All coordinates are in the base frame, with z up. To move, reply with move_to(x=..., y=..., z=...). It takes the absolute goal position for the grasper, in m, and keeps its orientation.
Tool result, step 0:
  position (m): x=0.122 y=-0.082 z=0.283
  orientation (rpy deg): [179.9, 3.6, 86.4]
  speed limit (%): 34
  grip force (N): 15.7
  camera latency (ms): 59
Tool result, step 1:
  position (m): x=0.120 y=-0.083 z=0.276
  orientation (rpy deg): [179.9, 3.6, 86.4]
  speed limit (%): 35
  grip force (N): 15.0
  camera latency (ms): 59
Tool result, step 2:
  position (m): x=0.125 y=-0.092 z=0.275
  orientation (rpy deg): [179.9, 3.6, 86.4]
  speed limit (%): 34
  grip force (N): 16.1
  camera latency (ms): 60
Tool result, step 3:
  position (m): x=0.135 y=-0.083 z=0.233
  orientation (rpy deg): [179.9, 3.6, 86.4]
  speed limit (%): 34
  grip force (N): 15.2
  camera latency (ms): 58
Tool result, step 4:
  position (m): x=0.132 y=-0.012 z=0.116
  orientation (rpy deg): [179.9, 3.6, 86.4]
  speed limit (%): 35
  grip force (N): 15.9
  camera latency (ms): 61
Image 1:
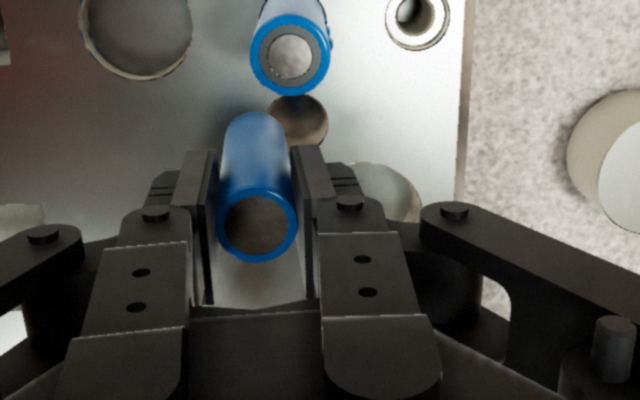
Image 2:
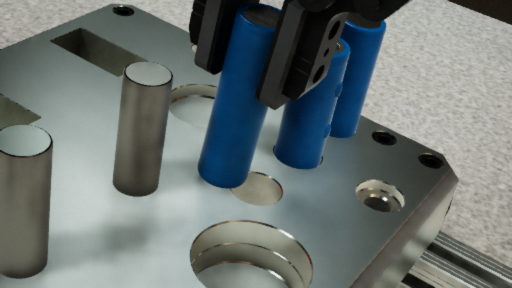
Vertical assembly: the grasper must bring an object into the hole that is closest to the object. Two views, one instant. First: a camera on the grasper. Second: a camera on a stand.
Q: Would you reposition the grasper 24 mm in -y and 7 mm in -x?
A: move_to(x=0.125, y=-0.036, z=0.116)
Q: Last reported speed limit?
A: 35%
